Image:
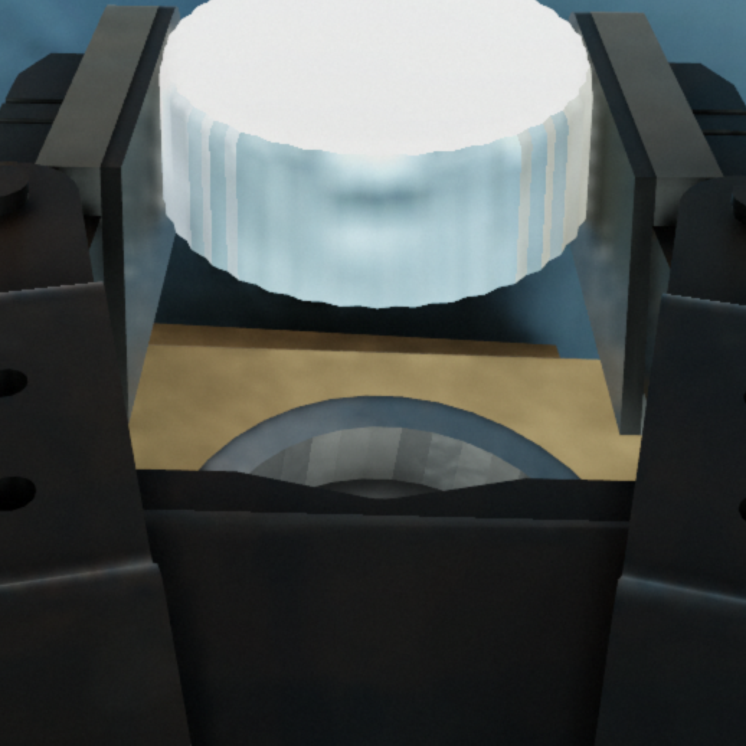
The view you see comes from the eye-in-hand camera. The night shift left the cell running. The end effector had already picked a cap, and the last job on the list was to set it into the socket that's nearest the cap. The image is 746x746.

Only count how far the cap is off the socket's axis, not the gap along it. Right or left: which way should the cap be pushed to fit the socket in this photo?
It should be pushed to the right.

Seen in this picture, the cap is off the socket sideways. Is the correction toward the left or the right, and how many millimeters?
Toward the right, 11 mm

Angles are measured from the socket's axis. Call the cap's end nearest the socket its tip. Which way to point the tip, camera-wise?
Away from the camera.

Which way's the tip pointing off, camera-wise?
Toward the camera.

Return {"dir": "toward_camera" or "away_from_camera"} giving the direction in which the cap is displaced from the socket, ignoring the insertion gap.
{"dir": "away_from_camera"}

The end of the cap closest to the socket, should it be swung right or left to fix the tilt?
It should be swung left.

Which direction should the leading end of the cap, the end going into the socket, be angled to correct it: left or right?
left
